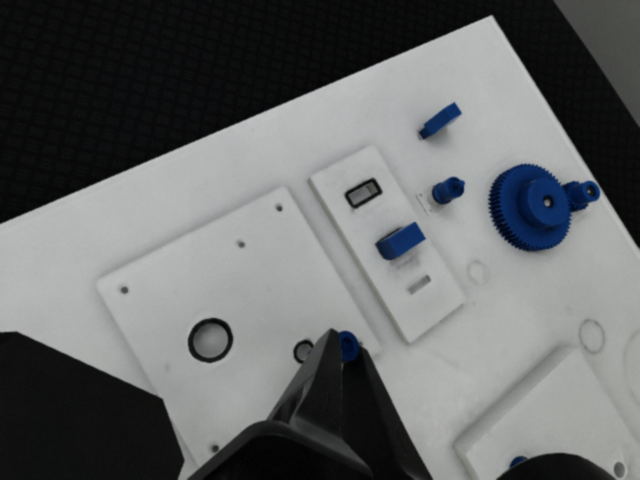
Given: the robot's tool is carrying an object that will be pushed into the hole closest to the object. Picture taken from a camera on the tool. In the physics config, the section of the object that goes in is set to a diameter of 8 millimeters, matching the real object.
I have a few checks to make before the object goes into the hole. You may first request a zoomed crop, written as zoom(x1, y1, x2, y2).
zoom(260, 310, 360, 410)
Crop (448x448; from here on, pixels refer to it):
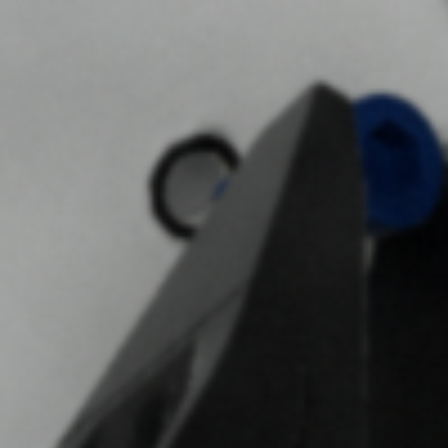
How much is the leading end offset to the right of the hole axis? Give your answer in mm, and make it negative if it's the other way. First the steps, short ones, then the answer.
Leading end at [243, 210], hole at [199, 188]
Gap along the axis ≈ 23.0 mm
Pushed straight in, it lands at [199, 186]
Its miss has a component of 0.2 px to the left
Scale that way ≈ 8.09 px/mm
Offset = 0.2 / 8.09 = 0.0 mm
Answer: 0.0
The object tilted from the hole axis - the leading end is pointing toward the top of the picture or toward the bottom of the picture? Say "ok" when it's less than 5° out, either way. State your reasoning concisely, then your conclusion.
Leading end at [243, 210]
20 mm back along its center line: [347, 174]
If it were straight, that would be at [291, 238]
The difference has a component of 58.9 px toward the top of the picture
At about 10.75 px/mm, that's 58.9 / 10.75 = 5.5 mm
Its back end leans asin(5.5 / 20) = 16° that way, so its leading end points toward the bottom of the picture
Answer: Down
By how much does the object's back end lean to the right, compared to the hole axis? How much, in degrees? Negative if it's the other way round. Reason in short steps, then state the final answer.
Leading end at [243, 210]
20 mm back along its center line: [347, 174]
If it were straight, that would be at [291, 238]
The difference has a component of 60.6 px to the right
At about 9.92 px/mm, that's 60.6 / 9.92 = 6.1 mm
Its back end leans asin(6.1 / 20) = 18° that way, so its leading end points to the left
Answer: 18
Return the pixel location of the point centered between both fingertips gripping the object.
[349, 149]
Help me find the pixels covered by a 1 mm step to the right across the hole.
8.1
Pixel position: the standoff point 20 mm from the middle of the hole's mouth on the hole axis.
[237, 210]
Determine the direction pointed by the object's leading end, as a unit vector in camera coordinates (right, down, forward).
[-0.52, 0.42, 0.74]
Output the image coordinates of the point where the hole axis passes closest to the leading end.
[243, 214]
